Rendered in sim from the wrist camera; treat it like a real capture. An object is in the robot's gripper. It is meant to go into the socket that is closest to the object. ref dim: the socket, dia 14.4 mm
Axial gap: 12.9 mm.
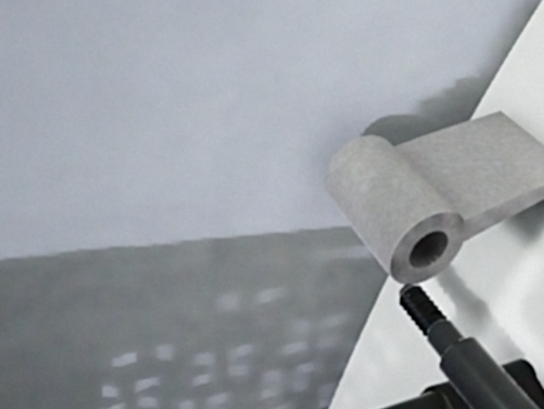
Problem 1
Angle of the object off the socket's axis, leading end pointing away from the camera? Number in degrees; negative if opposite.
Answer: 0
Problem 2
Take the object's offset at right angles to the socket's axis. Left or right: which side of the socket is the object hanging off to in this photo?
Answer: left
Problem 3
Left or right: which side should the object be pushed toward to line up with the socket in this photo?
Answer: right
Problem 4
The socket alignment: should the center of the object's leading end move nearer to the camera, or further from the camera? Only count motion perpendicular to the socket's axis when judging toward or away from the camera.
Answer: Further
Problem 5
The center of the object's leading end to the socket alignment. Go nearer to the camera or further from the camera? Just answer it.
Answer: Further
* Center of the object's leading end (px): [406, 290]
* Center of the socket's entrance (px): [428, 249]
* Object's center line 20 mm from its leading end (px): [446, 339]
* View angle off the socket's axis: 55 deg
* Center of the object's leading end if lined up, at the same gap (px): [452, 276]
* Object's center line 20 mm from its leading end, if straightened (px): [447, 339]
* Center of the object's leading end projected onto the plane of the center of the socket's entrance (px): [383, 261]
